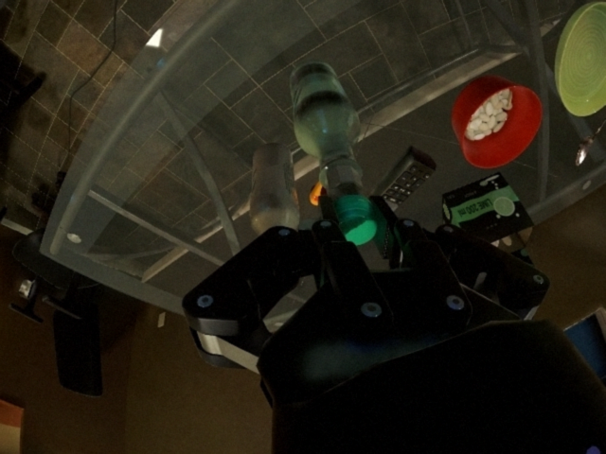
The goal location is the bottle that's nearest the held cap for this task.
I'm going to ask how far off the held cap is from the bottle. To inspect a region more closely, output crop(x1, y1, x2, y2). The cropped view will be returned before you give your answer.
crop(310, 150, 420, 260)
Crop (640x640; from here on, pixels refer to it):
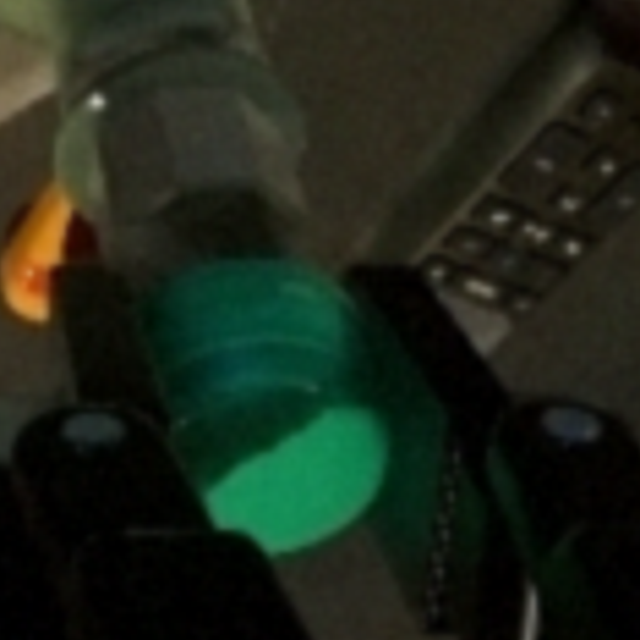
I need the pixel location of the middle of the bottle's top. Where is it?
(208, 252)
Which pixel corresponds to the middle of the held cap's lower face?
(237, 352)
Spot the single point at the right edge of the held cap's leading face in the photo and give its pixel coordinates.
(363, 324)
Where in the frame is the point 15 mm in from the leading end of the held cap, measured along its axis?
(258, 466)
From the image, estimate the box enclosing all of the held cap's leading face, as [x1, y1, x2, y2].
[109, 255, 363, 439]
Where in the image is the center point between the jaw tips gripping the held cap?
(228, 346)
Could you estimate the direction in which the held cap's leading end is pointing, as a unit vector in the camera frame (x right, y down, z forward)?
[-0.02, -0.75, 0.66]
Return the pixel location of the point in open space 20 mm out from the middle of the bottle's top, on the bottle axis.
(248, 412)
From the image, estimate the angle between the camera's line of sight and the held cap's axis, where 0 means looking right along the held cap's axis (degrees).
46°
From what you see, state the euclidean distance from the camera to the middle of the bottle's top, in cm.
16.0 cm
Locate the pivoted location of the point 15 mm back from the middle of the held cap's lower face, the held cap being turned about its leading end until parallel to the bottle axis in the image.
(267, 473)
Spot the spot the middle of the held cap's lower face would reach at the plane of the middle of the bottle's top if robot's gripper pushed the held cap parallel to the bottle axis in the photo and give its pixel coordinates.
(228, 315)
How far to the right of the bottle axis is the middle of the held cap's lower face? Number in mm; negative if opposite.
0.3
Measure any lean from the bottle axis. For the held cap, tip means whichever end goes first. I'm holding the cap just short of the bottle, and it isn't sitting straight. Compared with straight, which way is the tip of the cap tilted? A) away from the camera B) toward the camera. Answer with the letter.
A
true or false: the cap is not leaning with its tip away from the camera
false
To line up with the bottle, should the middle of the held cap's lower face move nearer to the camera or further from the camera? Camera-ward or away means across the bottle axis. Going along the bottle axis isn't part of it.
Nearer
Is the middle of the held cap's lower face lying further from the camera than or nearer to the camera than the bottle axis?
Further
